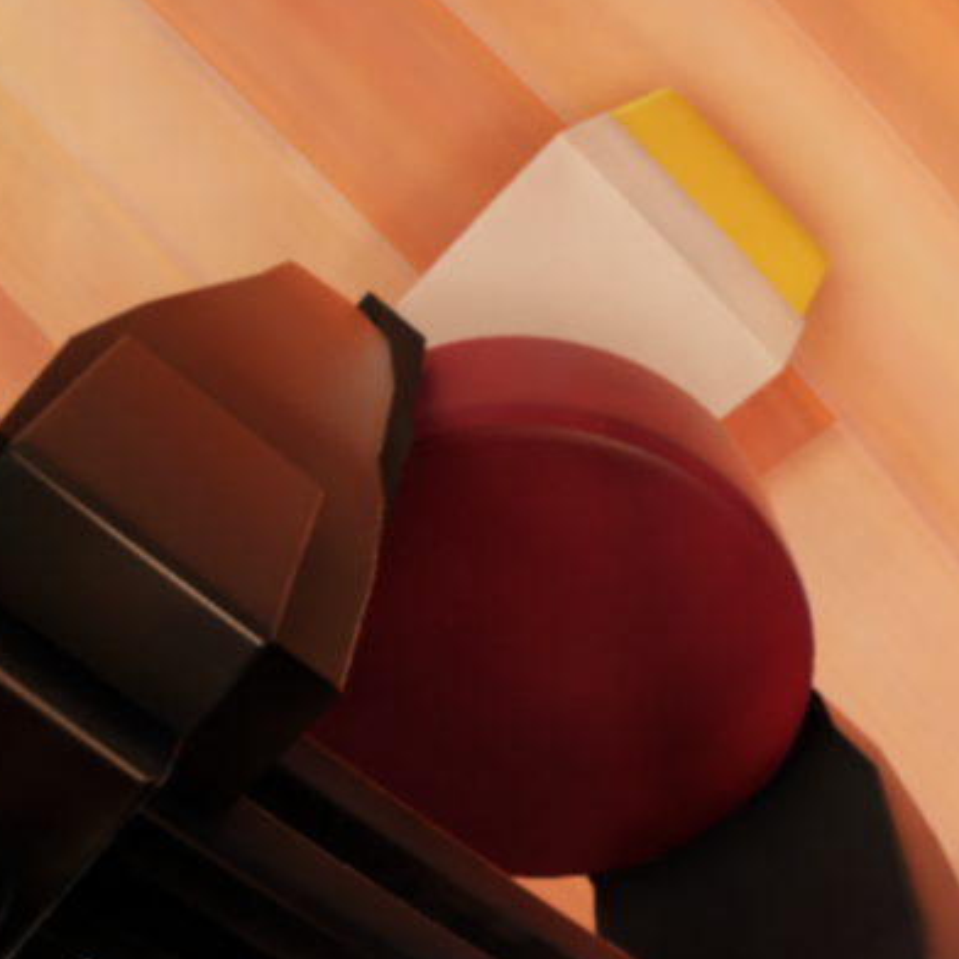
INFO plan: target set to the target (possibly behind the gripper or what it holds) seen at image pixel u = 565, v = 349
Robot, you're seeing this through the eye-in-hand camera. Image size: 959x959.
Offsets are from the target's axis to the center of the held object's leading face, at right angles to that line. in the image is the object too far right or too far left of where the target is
too far right

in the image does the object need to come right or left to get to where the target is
left

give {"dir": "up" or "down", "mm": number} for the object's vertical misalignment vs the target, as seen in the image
{"dir": "down", "mm": 10}

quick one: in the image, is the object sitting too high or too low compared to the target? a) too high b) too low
b

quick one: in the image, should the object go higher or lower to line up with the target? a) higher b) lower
a

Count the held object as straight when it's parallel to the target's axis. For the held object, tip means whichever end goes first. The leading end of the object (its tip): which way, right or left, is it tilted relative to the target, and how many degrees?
Left, 17°
